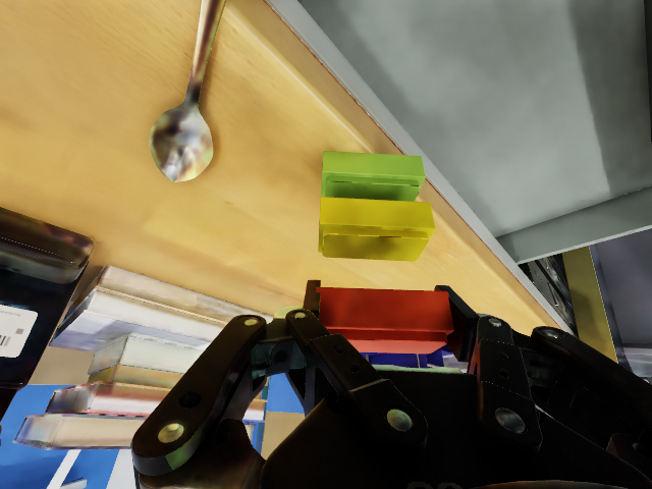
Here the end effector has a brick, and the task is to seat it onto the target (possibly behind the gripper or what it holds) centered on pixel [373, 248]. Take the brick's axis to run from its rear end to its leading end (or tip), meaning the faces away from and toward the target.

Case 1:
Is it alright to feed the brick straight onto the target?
Yes. It's lined up and straight, so slide it straight on.

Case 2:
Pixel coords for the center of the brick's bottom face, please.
(376, 300)

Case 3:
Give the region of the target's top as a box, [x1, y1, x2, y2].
[321, 233, 431, 262]

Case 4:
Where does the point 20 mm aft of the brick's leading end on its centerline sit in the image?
(379, 339)

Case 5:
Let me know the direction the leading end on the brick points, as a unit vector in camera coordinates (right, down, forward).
[0.02, -0.86, 0.51]

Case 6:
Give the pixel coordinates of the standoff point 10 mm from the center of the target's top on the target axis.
(373, 264)

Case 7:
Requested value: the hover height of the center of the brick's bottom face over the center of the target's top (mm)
32 mm

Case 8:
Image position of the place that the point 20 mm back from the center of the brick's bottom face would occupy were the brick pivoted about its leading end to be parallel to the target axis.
(378, 338)

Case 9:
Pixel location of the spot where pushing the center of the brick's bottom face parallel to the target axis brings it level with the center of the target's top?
(373, 248)

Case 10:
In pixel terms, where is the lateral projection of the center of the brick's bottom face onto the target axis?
(376, 300)
